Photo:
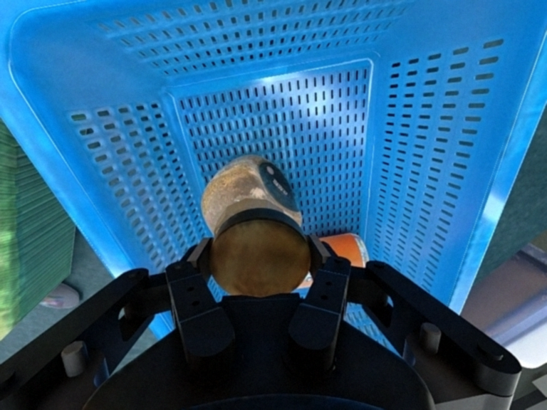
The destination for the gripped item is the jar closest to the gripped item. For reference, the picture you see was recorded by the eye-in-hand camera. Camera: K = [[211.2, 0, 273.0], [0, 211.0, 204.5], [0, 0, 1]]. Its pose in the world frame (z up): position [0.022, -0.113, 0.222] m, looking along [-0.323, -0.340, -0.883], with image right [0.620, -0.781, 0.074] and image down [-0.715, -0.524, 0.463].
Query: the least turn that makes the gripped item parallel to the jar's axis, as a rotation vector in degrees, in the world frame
[4, -3, 0]
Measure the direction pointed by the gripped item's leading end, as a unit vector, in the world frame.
[-0.06, -0.06, -1.00]
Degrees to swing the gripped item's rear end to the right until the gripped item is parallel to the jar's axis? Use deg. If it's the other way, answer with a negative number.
1
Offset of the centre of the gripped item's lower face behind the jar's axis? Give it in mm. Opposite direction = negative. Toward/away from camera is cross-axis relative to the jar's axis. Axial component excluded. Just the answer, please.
1
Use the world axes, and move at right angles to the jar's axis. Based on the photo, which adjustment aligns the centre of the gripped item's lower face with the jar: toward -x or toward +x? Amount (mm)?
2 mm -x
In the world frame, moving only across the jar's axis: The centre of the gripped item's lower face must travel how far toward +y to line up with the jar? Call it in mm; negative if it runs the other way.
5
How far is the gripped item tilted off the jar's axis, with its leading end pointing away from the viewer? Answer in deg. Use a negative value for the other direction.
5
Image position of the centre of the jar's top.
(253, 241)
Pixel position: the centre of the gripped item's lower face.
(260, 249)
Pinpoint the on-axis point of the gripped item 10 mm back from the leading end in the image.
(260, 257)
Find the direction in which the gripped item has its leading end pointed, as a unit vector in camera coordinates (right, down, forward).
[-0.06, -0.39, 0.92]
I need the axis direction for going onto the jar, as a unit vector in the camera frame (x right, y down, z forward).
[-0.07, -0.46, 0.88]
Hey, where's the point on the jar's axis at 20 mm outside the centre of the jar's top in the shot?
(253, 260)
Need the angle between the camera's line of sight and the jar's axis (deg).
37
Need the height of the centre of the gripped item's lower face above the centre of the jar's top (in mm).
8
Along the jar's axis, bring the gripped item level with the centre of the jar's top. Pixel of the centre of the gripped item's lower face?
(260, 242)
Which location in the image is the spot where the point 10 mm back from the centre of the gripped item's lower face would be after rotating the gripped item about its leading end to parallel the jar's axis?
(260, 258)
